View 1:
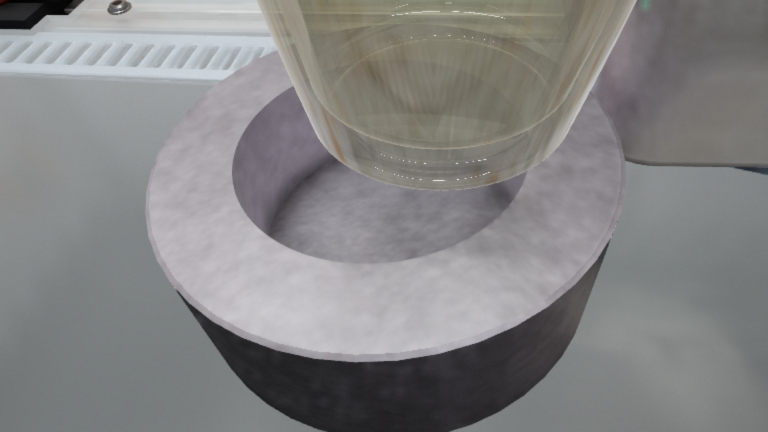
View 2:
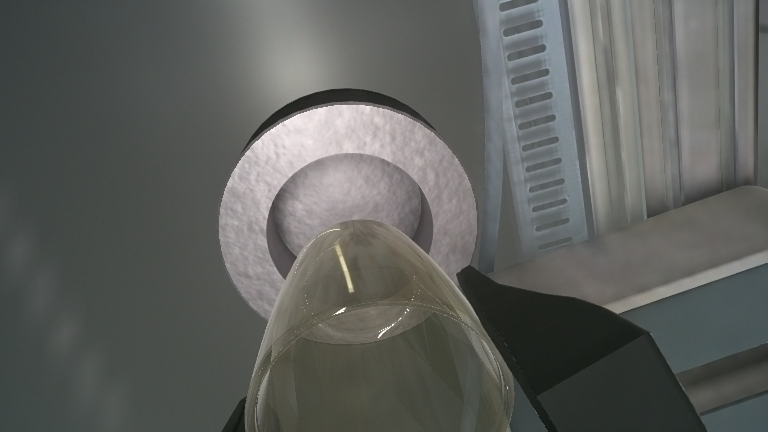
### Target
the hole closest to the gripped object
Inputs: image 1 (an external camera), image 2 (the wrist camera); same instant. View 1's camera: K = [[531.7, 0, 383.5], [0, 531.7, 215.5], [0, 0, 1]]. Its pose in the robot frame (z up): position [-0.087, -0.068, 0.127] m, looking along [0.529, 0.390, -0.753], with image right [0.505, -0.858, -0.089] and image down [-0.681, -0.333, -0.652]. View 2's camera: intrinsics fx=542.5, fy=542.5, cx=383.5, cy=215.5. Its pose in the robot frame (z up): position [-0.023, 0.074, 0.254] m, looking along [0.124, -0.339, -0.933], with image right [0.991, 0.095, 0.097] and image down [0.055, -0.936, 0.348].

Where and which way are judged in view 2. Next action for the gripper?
Shift the gripped object 14.7 mm closer to the camera. Then slide it straight in.
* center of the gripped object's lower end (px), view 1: (439, 102)
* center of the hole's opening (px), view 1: (378, 143)
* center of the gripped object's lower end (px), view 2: (359, 280)
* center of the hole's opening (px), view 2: (351, 234)
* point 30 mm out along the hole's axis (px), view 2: (354, 265)
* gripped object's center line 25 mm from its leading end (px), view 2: (364, 312)
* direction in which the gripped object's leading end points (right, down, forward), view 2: [-0.12, -0.36, 0.92]
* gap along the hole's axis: 13.8 mm
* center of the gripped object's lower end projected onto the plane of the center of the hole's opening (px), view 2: (357, 265)
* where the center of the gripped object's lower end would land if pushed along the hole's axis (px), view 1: (439, 150)
